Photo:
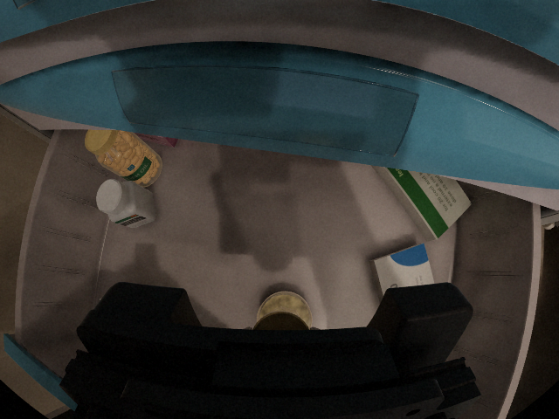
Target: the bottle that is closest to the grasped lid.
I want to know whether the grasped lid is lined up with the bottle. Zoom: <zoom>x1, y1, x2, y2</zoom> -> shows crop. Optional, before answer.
<zoom>230, 260, 340, 370</zoom>
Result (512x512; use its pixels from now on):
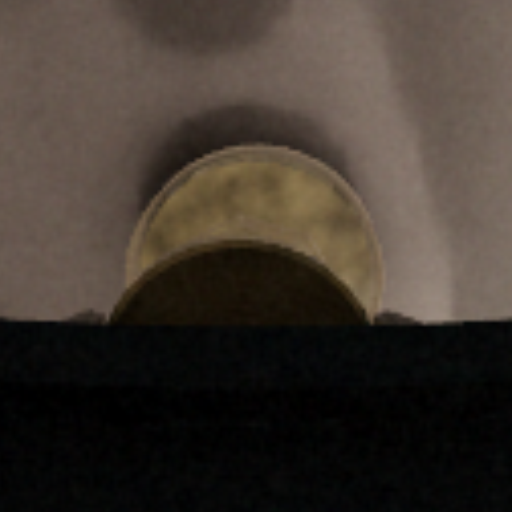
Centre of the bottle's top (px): (248,310)
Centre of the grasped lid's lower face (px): (237,363)
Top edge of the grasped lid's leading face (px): (237,233)
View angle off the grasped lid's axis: 11 deg
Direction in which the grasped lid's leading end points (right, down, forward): [-0.01, 0.29, 0.96]
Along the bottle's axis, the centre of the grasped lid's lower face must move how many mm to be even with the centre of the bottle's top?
Hard to tell when looking along the axis: probably 24 to 45 mm. A side view would help.
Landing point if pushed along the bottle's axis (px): (248,307)
